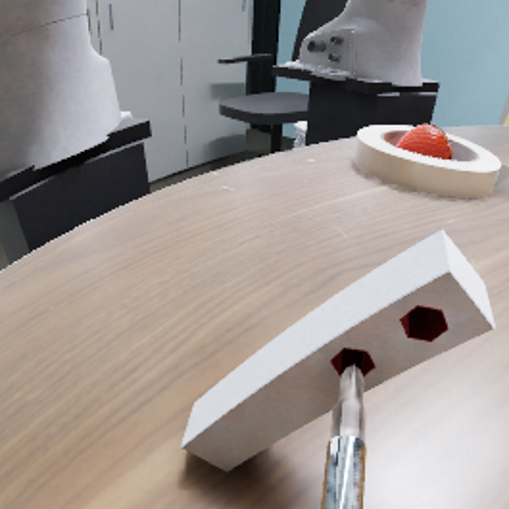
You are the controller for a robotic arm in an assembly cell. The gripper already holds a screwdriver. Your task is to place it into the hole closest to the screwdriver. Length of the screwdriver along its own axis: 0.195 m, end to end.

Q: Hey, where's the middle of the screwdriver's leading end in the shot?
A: (353, 367)
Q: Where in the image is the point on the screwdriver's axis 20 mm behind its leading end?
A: (348, 430)
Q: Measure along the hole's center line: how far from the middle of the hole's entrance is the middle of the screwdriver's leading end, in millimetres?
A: 3.7 mm
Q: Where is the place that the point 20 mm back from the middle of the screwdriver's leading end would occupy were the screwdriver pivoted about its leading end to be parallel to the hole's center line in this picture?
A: (348, 430)
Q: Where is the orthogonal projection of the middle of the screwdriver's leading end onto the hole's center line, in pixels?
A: (352, 373)
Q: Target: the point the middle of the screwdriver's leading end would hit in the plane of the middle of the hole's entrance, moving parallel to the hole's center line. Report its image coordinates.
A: (354, 357)
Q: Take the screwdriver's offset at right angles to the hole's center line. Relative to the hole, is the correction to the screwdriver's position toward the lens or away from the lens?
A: Away from the lens
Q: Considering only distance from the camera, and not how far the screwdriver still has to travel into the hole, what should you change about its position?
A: Move it farther from the camera
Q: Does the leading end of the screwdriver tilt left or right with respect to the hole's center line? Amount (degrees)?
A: 0 degrees
